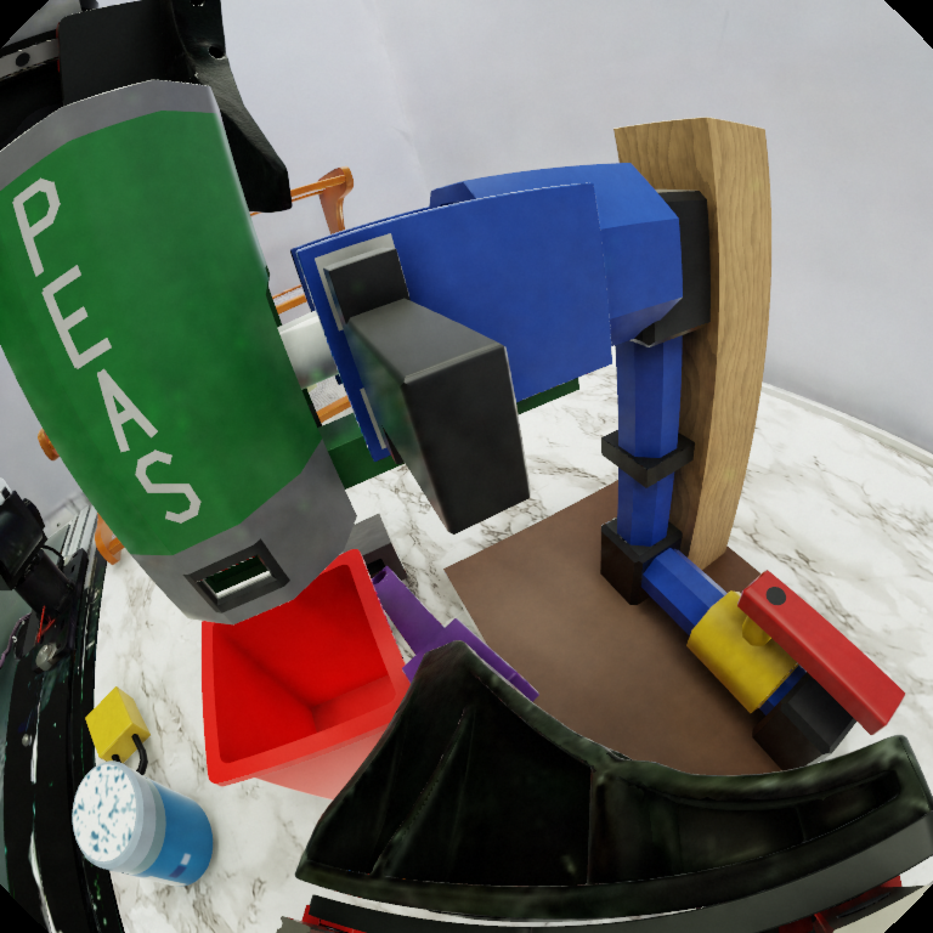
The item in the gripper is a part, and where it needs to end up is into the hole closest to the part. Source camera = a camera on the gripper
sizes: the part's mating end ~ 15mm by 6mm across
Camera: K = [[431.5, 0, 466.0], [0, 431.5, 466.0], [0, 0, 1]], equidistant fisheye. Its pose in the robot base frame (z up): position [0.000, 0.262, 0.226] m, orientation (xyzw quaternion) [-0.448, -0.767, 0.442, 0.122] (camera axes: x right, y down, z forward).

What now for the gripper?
Tilt the part's rear end 8° left and 5° away from the camera, pivoting on its leading end. Roll it 15° clockwise, as seen from its rear end. Move the part 3.0 mm left and 3.3 mm away from the camera. Then guide it straight in.
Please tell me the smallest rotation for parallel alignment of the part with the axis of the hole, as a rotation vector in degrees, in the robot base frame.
[-1, 4, -8]
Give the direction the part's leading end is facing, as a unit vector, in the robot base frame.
[-0.33, -0.87, -0.38]
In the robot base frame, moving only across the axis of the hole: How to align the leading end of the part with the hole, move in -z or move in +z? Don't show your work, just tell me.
-z
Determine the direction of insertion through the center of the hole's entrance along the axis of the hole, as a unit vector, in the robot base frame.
[-0.48, -0.82, -0.32]
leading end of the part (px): (378, 576)
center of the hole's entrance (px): (371, 568)
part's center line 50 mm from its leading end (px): (406, 611)
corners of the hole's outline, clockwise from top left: (356, 569), (381, 557), (386, 568), (361, 579)
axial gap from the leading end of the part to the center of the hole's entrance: 19.2 mm
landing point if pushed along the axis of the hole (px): (374, 562)
